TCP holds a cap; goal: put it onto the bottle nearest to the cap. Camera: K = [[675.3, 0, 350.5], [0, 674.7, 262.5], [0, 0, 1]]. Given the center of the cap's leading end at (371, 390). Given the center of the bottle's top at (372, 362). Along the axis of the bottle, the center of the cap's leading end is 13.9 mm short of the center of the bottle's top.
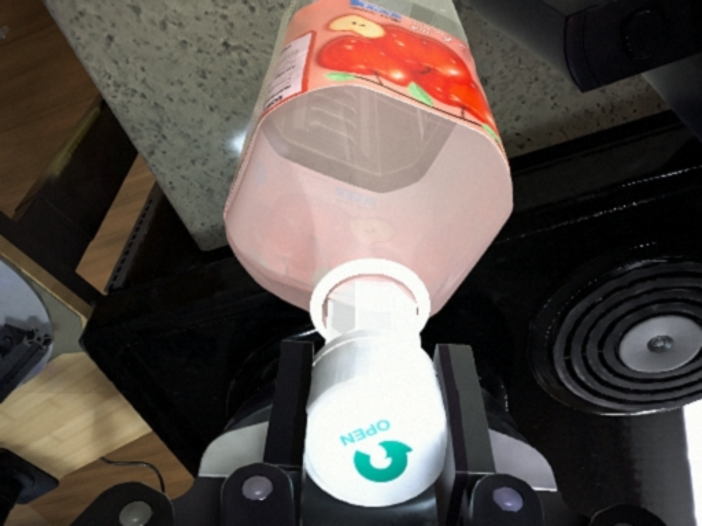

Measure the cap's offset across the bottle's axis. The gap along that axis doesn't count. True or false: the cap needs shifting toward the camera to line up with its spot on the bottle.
False

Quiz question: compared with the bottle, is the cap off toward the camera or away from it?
Toward it

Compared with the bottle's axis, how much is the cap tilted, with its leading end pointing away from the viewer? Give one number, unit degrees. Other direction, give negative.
18

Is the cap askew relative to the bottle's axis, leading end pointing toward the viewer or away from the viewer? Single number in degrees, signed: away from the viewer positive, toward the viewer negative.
18

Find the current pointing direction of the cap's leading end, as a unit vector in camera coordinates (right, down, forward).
[-0.01, -0.33, 0.94]

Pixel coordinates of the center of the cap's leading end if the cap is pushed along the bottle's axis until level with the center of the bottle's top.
(371, 347)

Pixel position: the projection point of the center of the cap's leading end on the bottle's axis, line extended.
(372, 406)

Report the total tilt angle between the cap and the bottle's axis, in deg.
18 degrees

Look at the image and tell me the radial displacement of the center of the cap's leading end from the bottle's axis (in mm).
5 mm
